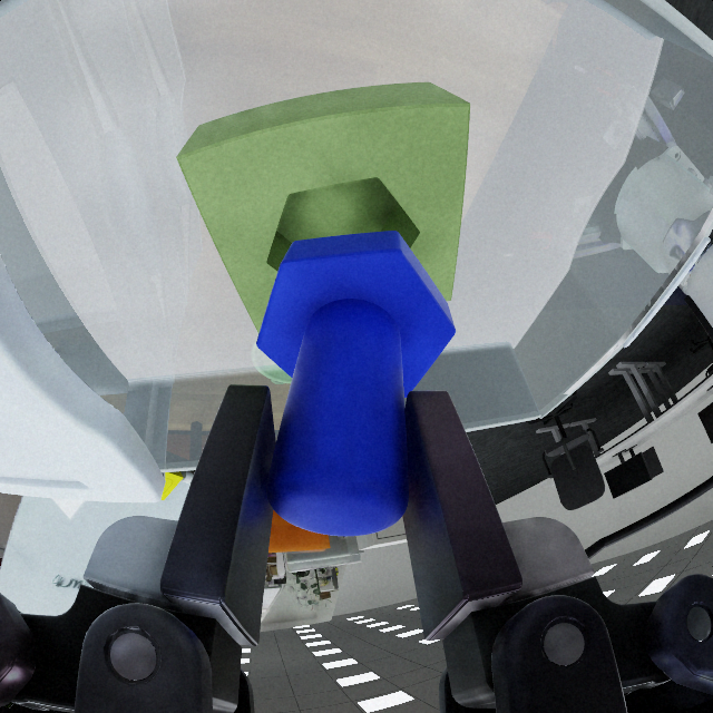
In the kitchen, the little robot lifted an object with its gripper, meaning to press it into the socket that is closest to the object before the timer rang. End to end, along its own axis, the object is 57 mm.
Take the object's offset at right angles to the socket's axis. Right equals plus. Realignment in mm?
1.3 mm
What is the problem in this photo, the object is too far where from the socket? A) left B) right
A
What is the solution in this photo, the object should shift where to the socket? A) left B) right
B
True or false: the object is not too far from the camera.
True
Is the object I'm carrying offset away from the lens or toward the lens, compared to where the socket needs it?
It's offset toward the lens.
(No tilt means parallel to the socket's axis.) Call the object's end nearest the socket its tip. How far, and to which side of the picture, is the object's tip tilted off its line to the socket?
10° to the right
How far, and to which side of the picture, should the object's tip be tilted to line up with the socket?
10° to the left
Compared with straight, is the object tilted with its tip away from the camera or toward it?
It's tilted with its tip away from the camera.
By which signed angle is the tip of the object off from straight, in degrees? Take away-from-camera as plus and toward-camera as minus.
+16°
